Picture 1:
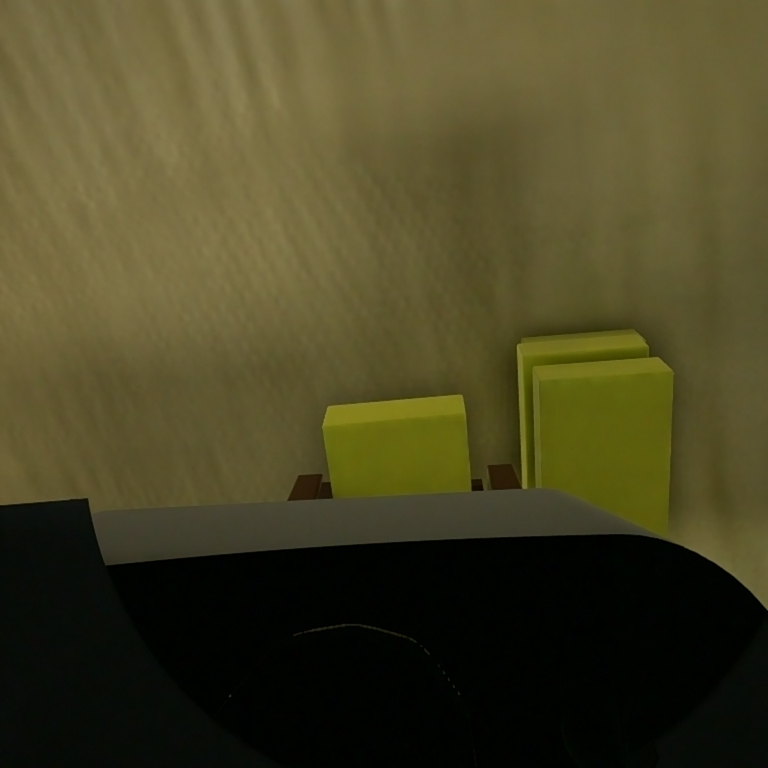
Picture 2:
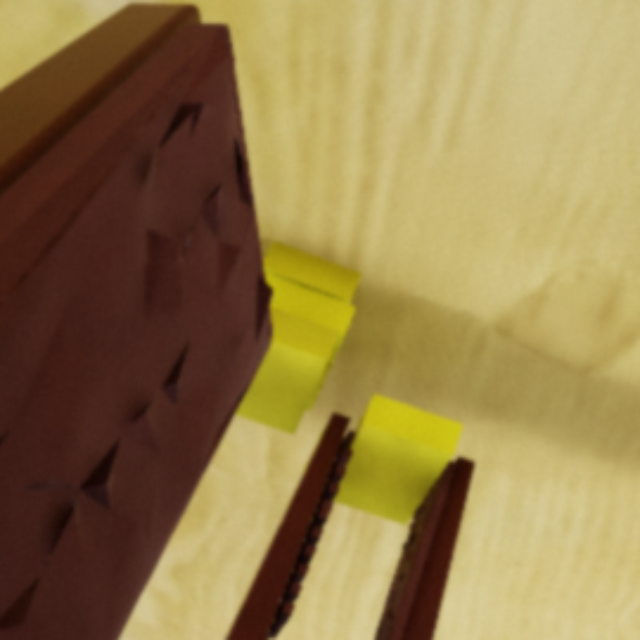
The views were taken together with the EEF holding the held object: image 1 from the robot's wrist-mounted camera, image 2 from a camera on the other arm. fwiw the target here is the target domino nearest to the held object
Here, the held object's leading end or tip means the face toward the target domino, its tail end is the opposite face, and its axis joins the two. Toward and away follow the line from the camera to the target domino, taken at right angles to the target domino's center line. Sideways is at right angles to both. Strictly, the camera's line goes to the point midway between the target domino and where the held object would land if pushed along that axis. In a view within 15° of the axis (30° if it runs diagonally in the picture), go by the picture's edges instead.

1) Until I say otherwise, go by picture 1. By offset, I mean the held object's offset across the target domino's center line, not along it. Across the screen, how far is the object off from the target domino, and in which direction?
31.1 mm to the left

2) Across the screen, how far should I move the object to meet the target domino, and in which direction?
31.1 mm to the right

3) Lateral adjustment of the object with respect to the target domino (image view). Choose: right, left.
Right

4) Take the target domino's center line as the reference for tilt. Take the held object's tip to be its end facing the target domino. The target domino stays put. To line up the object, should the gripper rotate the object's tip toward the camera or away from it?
Rotate the tip 2.0° away from the camera.
